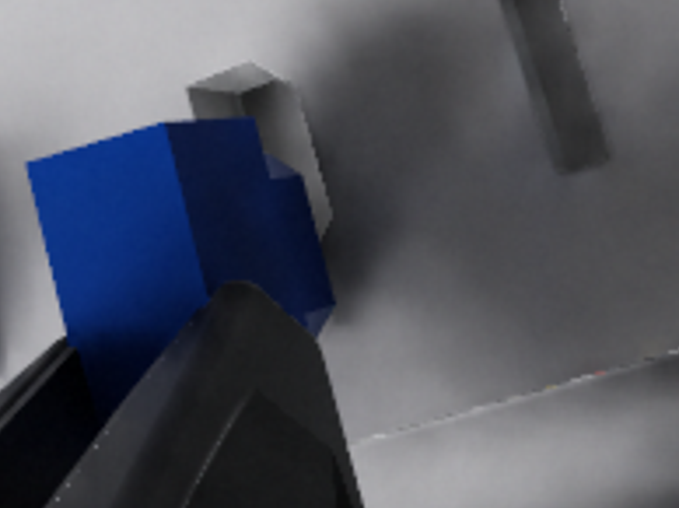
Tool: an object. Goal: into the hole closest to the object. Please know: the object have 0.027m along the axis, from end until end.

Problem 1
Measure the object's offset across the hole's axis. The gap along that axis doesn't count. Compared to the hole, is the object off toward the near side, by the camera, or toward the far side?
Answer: Toward the near side, 2.3 mm.
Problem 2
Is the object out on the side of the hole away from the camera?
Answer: No
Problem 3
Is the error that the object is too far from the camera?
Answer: No
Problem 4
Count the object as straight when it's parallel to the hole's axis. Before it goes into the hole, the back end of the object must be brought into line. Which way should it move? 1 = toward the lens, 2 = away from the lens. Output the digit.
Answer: 2
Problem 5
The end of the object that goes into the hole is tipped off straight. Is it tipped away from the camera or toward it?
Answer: away
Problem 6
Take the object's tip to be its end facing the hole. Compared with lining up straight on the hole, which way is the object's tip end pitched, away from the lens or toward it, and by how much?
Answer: Away from the lens, 3°
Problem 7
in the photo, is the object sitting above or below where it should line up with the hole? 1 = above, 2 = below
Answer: 2
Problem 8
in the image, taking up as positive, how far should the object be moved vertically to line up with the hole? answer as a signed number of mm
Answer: +7.0 mm
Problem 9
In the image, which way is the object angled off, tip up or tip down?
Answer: Tip up
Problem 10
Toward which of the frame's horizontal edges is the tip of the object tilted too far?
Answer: Toward the top edge
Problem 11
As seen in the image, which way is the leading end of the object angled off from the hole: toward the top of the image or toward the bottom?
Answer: top
